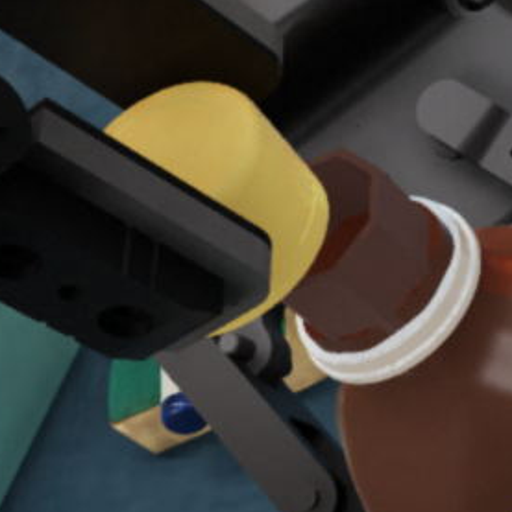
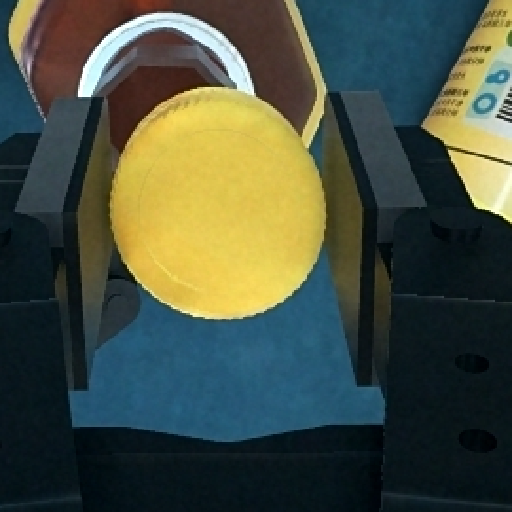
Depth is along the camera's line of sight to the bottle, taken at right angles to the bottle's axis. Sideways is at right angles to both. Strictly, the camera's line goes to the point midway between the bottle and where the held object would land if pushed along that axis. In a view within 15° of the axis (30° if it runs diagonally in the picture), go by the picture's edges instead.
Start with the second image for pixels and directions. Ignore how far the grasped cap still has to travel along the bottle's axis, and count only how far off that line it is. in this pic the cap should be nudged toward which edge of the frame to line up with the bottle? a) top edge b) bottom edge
a
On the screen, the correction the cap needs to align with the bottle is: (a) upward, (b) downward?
(a) upward
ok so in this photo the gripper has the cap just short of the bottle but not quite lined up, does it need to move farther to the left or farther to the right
farther to the left
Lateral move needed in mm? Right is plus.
-8.2 mm
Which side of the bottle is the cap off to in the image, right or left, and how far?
Right, 8.2 mm
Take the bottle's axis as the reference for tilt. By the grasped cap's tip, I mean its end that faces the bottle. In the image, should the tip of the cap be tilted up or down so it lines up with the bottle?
up
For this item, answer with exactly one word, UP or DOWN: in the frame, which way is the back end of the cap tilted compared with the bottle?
UP
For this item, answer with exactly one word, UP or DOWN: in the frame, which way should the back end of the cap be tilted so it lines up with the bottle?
DOWN
